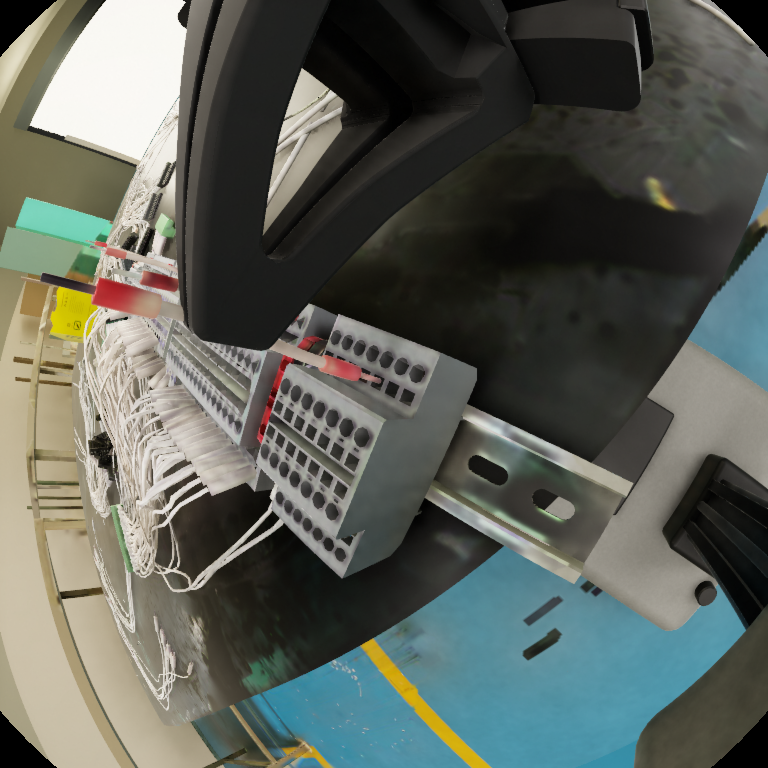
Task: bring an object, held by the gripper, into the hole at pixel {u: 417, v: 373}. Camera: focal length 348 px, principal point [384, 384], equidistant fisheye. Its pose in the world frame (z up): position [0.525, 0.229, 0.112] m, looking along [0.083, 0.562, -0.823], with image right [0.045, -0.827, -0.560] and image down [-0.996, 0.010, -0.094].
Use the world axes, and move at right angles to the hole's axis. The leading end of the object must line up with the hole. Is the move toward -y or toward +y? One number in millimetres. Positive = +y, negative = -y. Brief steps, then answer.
Move toward the bottom of the picture ≈ -3.8 mm, along [-0.98, 0.19, 0.00]
Move away from the viewer ≈ -9.6 mm, along [0.19, 0.98, 0.00]
y: -3.8 × 0.19 + -9.6 × 0.98 = -10.1 mm
So: -10.1

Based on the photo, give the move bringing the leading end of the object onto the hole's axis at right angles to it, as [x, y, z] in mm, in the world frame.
[1.9, -10.1, 0.0]

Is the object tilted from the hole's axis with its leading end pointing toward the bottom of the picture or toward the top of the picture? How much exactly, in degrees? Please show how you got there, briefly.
Leading end at [379, 381]
50 mm back along its center line: [202, 326]
If it were straight, that would be at [196, 349]
The difference has a component of 23.1 px toward the top of the picture
At about 6.45 px/mm, that's 23.1 / 6.45 = 3.6 mm
Its rear end leans asin(3.6 / 50) = 4° that way, so its leading end points toward the bottom of the picture
So: 4 degrees down

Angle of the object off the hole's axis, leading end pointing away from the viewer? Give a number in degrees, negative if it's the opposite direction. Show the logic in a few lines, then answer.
If it were straight, the object would be seen about 35° from end-on
It's seen about 35° from end-on
Its rear end leans 35 - 35 = 0°
So: 0

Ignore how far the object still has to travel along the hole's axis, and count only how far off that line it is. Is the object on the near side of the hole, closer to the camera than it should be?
No

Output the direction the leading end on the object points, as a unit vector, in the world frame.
[-0.07, 0.02, -1.00]

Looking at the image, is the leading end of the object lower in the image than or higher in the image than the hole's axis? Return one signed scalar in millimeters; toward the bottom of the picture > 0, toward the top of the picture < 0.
3.8

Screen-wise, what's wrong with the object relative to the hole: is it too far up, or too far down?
It's too far down on the screen.

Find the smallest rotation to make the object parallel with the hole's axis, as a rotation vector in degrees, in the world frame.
[-1, -4, 0]
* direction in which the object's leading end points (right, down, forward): [0.54, 0.16, 0.83]
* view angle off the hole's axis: 30 degrees
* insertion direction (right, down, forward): [0.56, 0.09, 0.82]
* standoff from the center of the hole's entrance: 1.6 mm
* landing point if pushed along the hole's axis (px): [383, 381]
